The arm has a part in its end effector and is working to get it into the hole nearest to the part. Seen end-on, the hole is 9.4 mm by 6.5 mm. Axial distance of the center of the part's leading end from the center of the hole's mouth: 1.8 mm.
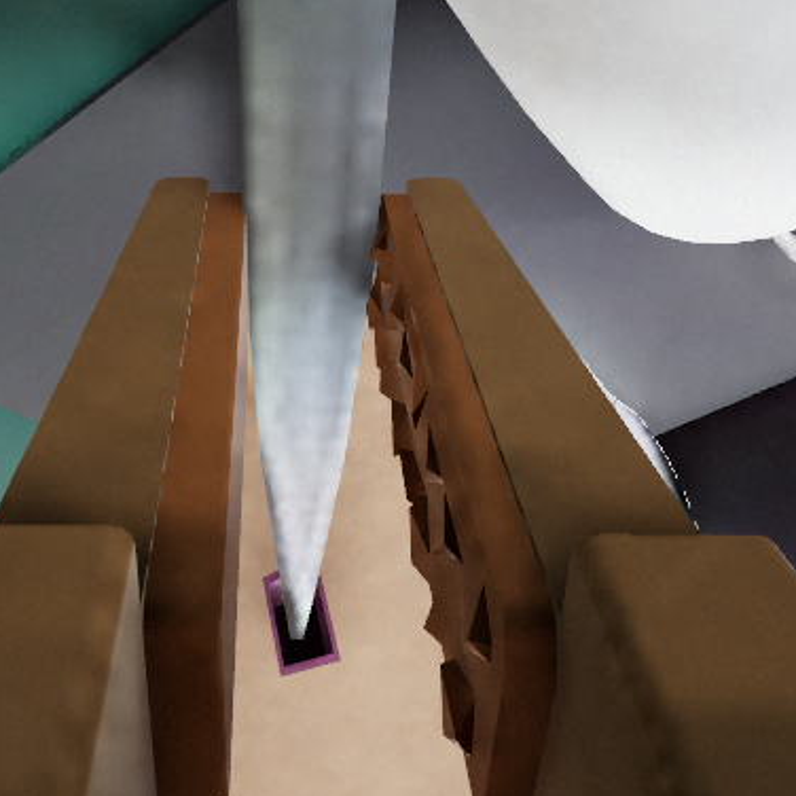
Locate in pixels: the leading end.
(296, 607)
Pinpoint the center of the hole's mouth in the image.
(299, 616)
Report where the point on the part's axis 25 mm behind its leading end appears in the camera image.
(299, 505)
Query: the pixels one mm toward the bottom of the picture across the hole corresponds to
9.2
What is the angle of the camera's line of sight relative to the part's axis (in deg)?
22°
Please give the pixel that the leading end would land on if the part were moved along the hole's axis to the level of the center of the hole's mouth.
(296, 610)
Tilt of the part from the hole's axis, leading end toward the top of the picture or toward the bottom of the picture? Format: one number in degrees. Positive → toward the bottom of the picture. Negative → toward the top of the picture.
11
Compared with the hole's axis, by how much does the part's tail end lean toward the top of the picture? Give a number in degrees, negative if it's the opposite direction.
11
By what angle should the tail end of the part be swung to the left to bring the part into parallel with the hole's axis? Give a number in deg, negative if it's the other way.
1
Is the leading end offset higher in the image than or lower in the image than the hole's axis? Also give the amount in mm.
Higher, 1 mm
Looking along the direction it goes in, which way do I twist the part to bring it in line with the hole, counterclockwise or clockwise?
Twist it 13° counterclockwise.
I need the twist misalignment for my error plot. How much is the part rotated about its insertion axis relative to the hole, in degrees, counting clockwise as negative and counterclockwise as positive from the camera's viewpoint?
-13°
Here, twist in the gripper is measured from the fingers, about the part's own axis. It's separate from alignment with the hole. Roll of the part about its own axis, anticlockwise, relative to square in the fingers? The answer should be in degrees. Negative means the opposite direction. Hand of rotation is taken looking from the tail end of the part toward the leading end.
0
